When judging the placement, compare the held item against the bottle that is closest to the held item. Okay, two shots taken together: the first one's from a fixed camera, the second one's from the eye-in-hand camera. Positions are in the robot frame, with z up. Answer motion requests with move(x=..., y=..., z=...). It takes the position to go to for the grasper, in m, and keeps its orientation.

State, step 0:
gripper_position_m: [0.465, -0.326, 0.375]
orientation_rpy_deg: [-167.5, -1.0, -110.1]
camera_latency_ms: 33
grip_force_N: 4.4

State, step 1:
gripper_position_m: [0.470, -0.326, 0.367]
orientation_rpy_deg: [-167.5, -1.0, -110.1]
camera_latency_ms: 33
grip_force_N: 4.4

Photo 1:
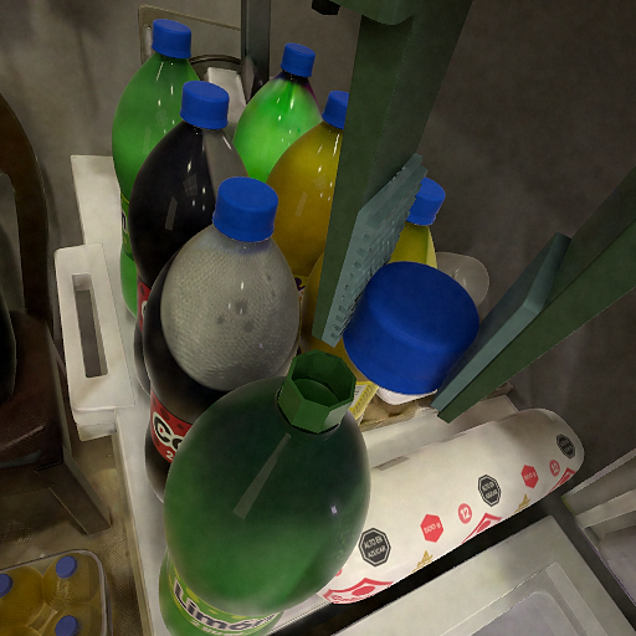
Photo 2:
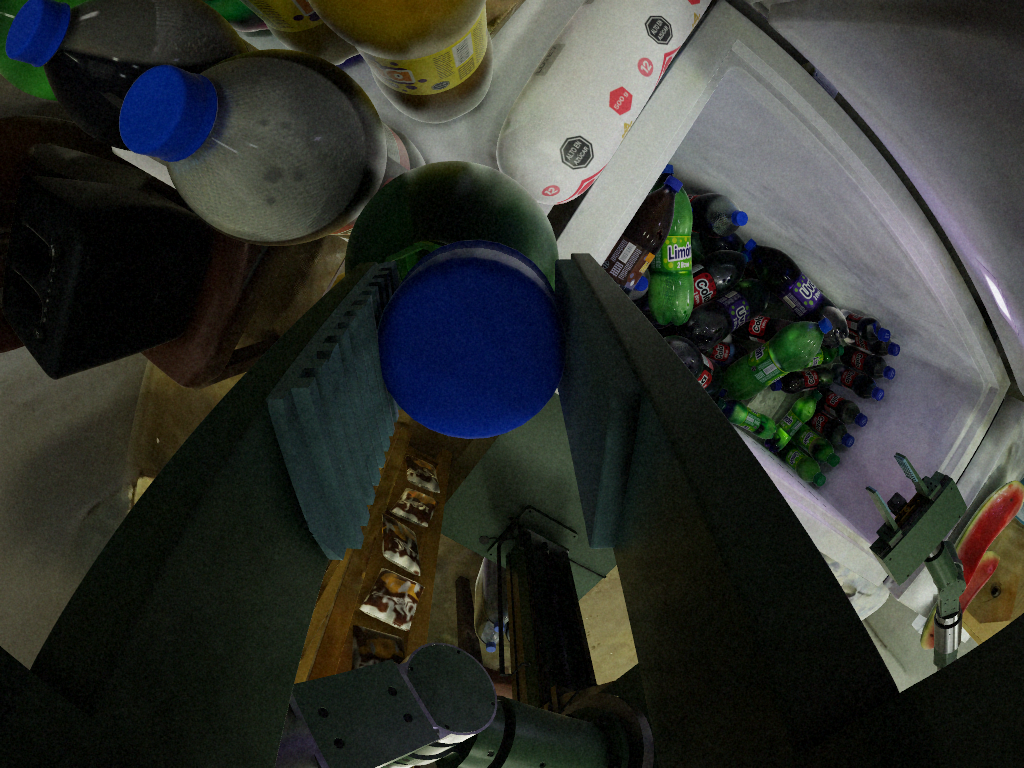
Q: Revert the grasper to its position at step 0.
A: move(x=0.465, y=-0.326, z=0.375)
